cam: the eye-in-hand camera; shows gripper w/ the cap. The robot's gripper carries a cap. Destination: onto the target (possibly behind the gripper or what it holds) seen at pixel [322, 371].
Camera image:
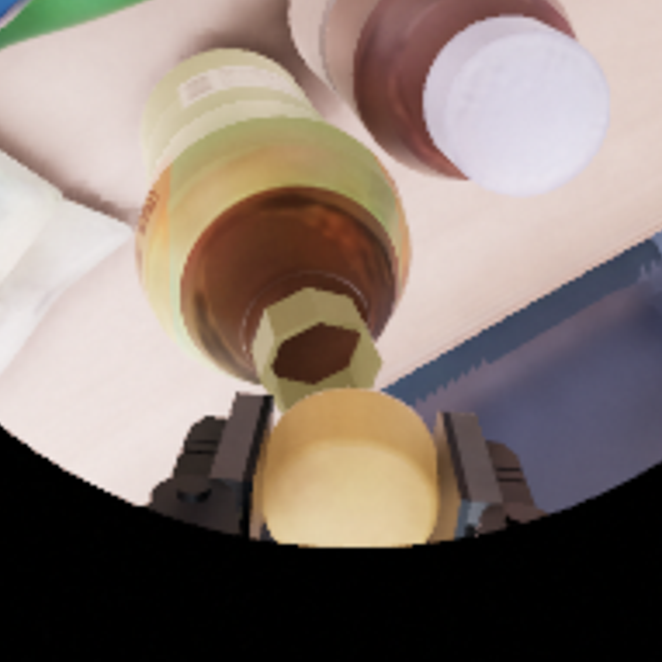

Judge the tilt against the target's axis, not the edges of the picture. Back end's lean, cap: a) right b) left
b
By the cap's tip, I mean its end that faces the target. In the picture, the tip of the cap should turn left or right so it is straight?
left
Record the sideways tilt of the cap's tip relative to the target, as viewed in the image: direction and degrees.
Right, 13°
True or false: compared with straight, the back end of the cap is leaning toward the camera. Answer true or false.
true
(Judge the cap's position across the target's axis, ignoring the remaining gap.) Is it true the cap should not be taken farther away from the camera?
Yes
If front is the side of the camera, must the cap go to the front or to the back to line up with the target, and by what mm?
To the front, 1.5 mm.
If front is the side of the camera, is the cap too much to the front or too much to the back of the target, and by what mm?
Too much to the back, 1.5 mm.
